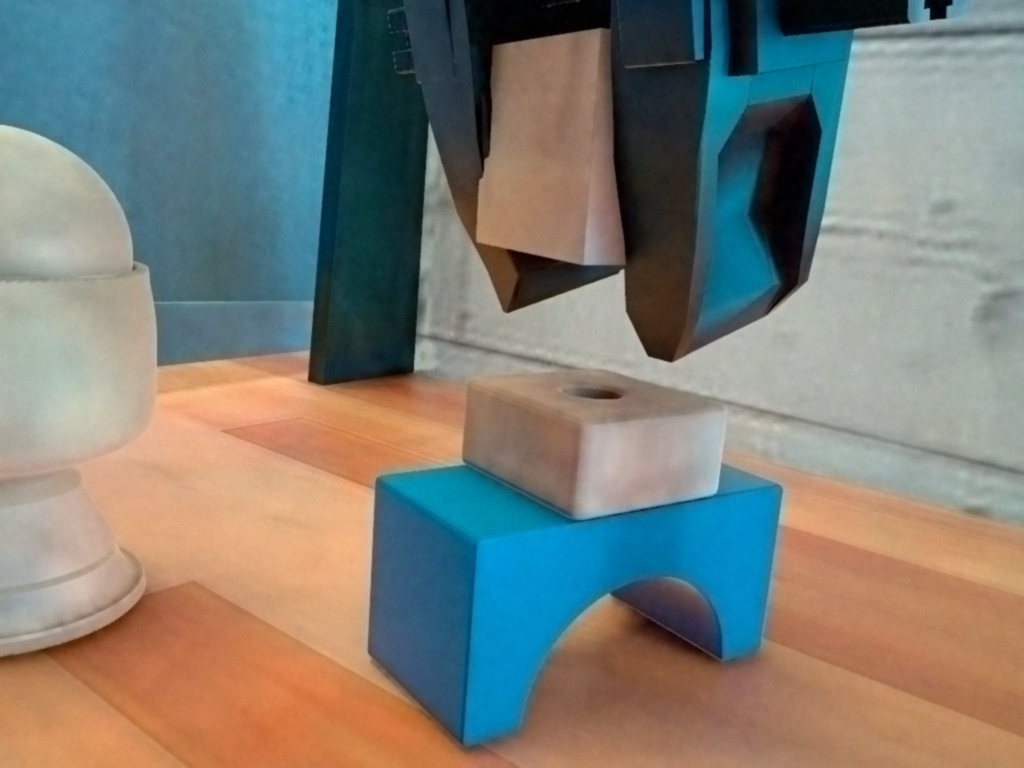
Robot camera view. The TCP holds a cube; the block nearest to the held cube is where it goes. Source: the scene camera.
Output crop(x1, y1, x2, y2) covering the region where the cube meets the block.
crop(380, 110, 860, 590)
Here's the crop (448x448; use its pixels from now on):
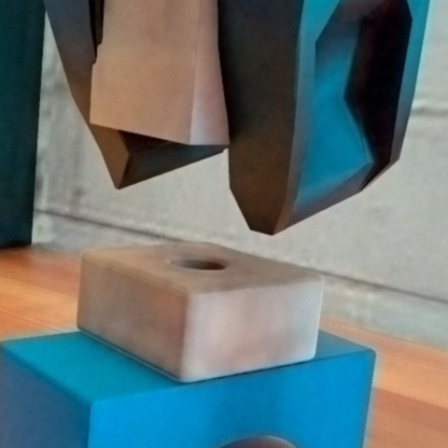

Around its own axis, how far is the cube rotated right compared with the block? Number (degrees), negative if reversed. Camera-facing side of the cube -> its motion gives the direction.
-5.5

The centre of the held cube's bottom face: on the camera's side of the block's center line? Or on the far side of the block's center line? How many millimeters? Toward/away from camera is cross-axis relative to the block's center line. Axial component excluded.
0 mm

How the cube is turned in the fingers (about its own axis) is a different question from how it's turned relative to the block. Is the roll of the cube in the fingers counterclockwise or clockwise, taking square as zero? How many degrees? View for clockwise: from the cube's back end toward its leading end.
6.2 degrees clockwise

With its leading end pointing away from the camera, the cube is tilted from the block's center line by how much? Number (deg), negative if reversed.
1.4

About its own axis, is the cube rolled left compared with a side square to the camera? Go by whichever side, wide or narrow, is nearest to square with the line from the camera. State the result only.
No

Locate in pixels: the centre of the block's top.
(200,261)

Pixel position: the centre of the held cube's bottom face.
(211,133)

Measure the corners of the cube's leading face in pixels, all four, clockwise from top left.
(88,123), (228,125), (344,145), (188,145)

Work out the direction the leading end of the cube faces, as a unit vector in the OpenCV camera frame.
[-0.06, 0.97, 0.23]

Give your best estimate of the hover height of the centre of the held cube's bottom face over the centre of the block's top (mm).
21

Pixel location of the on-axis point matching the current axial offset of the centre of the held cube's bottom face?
(212,133)

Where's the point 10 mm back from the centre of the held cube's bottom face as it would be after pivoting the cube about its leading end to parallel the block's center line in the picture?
(217,69)

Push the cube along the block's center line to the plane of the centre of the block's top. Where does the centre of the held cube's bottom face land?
(199,261)
